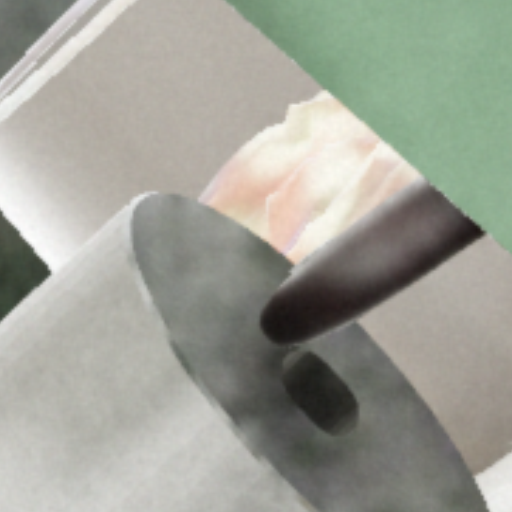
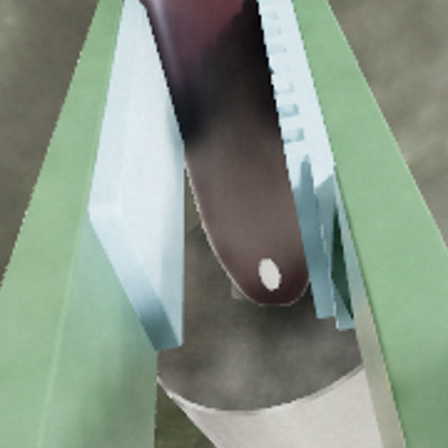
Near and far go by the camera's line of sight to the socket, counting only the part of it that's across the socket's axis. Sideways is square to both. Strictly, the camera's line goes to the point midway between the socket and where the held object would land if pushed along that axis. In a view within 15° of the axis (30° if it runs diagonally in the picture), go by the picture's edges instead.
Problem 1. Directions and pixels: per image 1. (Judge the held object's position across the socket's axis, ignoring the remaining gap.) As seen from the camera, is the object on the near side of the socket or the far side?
near
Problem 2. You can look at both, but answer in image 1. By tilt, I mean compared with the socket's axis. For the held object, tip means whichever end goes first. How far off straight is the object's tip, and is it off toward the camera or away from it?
12.9°, away from the camera
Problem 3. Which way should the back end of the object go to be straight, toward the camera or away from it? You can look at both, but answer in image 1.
Away from the camera, by 12.9°.
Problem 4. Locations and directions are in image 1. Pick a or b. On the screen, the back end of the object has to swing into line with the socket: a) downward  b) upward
b
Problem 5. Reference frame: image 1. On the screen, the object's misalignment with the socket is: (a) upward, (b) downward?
(a) upward
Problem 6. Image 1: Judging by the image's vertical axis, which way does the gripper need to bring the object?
Down
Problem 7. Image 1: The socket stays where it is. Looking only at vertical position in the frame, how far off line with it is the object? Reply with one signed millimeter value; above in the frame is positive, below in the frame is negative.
+9.0 mm
